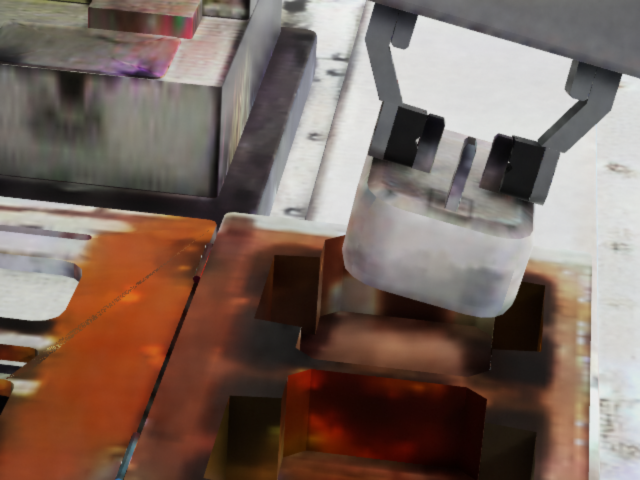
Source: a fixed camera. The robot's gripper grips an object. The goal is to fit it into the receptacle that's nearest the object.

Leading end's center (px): (428,256)
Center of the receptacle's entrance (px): (404,301)
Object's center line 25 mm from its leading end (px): (450,187)
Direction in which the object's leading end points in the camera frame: [-0.26, 0.87, 0.41]
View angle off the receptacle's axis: 61 degrees
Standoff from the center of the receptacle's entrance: 17.4 mm
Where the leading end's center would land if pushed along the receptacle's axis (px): (424,302)
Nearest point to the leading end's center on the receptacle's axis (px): (408,254)
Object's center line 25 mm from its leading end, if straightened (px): (435,186)

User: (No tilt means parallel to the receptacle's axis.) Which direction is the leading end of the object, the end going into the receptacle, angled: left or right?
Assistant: left

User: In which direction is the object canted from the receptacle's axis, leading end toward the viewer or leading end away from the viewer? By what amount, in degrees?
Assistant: 3 degrees toward

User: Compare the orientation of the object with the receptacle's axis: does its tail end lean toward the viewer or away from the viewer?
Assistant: Away
